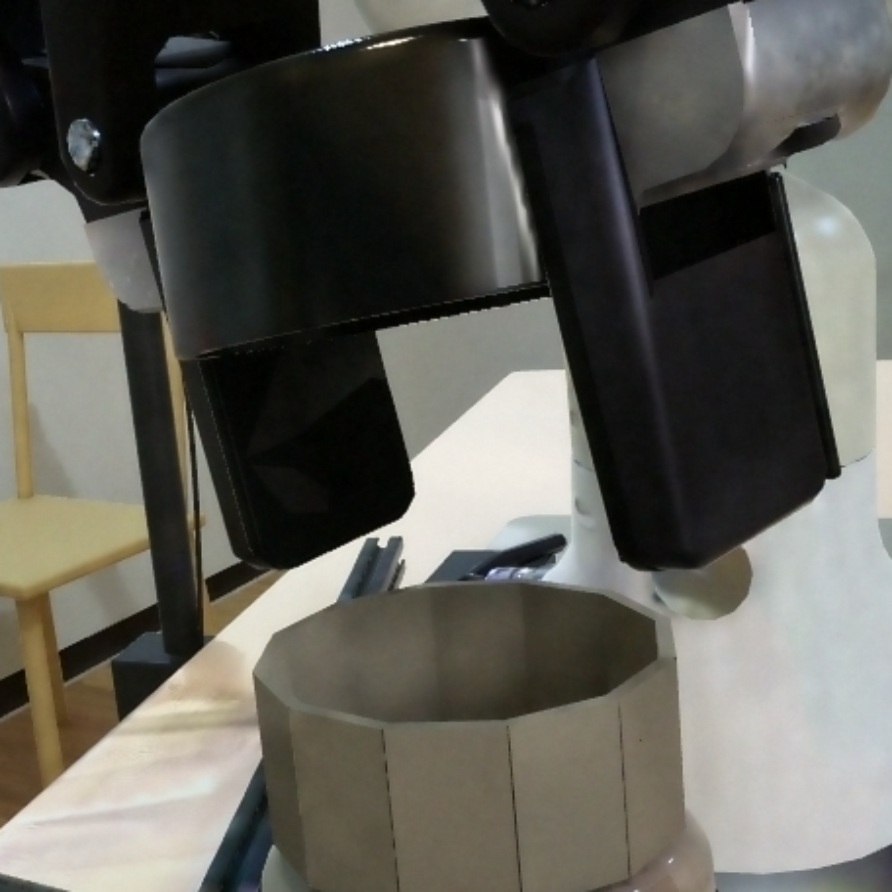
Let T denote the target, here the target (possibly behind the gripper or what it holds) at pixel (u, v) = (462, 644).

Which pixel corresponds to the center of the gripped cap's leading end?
(422, 326)
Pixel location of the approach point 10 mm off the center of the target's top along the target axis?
(453, 542)
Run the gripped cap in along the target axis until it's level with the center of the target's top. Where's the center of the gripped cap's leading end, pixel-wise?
(451, 651)
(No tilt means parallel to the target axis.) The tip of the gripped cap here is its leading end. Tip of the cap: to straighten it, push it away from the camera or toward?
Away
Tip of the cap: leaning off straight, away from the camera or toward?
Toward
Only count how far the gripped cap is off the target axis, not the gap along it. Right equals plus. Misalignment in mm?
-1 mm
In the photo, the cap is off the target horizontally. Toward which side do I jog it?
The right side
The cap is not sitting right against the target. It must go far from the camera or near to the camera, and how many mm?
Far from the camera, by 2 mm.
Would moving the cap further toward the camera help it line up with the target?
No
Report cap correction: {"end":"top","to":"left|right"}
{"end":"top","to":"right"}
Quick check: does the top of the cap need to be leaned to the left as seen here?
No.
